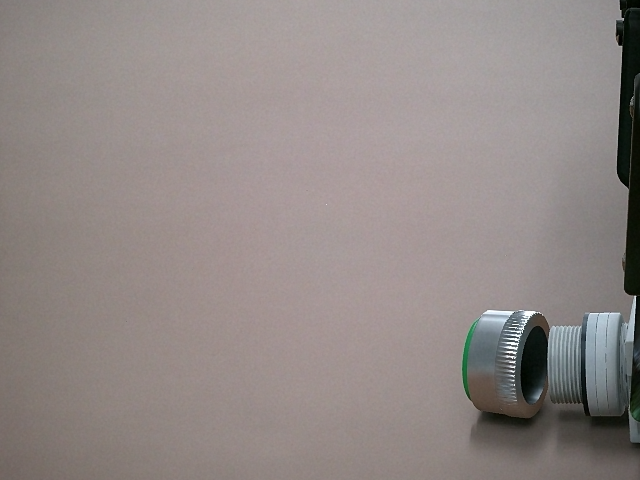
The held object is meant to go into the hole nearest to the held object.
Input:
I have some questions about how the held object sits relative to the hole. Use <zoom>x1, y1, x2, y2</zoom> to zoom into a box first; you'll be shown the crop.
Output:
<zoom>440, 240, 630, 430</zoom>
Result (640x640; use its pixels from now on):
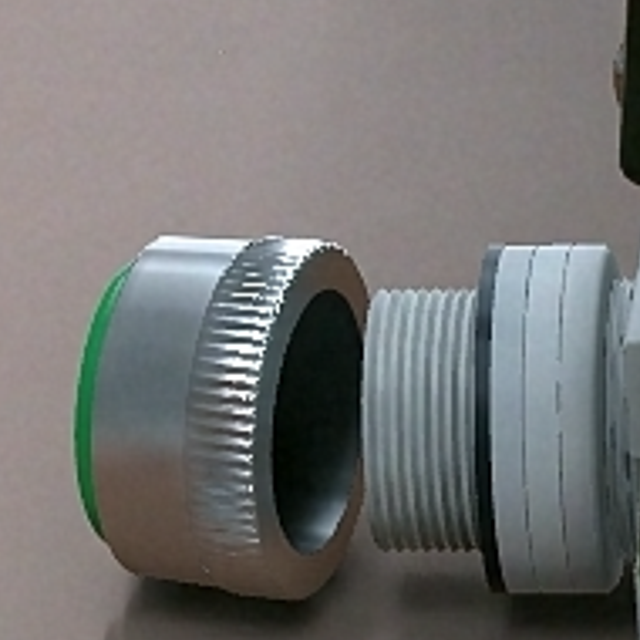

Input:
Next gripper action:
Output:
Tilt the held object's rear end 6° toward the bottom of the picture and 12° toward the viewer, pivoting on its leading end. Move the held object 0.6 mm toward the bottom of the picture and 1.7 mm toward the viewer. Then slide it straight in.
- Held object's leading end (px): (377, 420)
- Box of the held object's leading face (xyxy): [361, 290, 393, 551]
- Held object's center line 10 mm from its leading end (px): (503, 419)
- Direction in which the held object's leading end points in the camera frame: [-0.98, 0.02, 0.22]
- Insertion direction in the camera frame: [-0.90, -0.07, 0.42]
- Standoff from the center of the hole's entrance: 4.4 mm
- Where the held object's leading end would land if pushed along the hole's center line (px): (326, 415)
